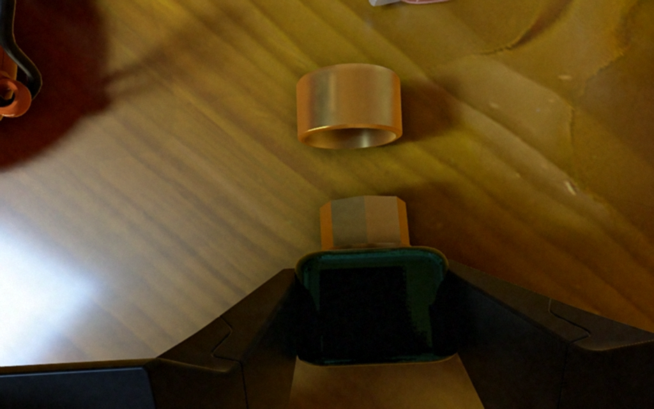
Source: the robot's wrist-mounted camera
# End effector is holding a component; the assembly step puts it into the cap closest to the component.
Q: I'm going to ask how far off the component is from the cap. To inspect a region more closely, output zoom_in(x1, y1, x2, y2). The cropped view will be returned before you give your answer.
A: zoom_in(130, 69, 470, 409)
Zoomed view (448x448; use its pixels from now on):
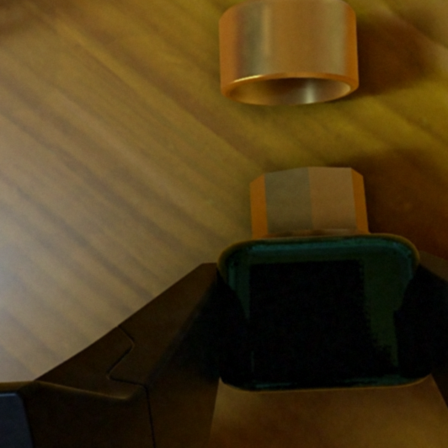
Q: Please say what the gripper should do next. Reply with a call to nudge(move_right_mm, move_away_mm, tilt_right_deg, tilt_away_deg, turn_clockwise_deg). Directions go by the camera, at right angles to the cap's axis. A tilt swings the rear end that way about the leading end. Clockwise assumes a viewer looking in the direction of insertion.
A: nudge(-3.0, -2.9, -1, 11, 0)
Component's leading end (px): (305, 178)
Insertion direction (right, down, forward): [-0.03, -1.00, 0.05]
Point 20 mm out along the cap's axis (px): (292, 182)
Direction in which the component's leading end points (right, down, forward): [-0.04, -0.97, 0.24]
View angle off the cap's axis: 77°
